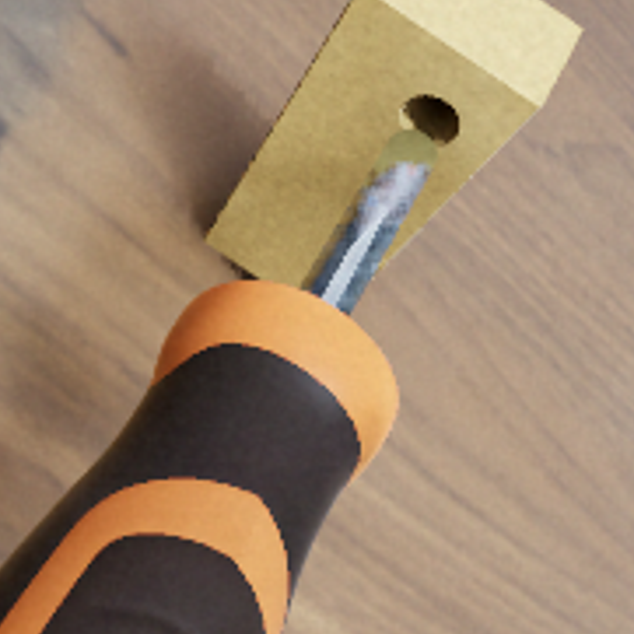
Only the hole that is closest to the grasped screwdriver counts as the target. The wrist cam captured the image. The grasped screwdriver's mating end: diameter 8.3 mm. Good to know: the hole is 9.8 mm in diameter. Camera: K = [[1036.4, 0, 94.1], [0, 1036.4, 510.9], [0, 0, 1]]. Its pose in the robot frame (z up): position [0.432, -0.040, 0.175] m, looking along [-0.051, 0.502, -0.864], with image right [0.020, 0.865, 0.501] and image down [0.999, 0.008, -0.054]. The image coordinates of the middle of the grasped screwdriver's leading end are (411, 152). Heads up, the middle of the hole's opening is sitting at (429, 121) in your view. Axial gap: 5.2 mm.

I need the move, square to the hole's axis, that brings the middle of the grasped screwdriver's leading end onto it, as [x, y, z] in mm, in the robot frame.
[-0.6, -0.8, 1.7]

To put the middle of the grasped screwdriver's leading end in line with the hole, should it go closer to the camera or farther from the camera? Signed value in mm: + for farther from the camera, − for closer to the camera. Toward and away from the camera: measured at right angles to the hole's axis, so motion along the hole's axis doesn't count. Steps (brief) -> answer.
Leading end at (411, 152), hole at (429, 121)
Gap along the axis ≈ 5.2 mm
Pushed straight in, it lands at (424, 130)
Its miss has a component of 10.0 px farther from the camera
Scale that way ≈ 4.99 px/mm
Offset = 10.0 / 4.99 = 2.0 mm
=> -2.0

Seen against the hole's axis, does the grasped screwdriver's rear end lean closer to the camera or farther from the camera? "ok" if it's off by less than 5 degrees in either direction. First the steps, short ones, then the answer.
If it were straight, the grasped screwdriver would be seen about 46° from end-on
It's seen about 39° from end-on
Its rear end leans 46 - 39 = 7° closer to the camera, so its leading end points farther from the camera
=> Closer

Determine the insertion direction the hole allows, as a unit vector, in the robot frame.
[-0.80, 0.60, 0.00]

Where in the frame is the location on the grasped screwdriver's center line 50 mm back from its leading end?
(283, 370)

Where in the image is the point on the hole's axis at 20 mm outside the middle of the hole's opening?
(378, 209)

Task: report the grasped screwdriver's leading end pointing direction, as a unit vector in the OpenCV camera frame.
[0.49, -0.75, 0.44]

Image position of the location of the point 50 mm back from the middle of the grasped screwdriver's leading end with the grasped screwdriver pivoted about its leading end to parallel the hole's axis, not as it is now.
(272, 391)
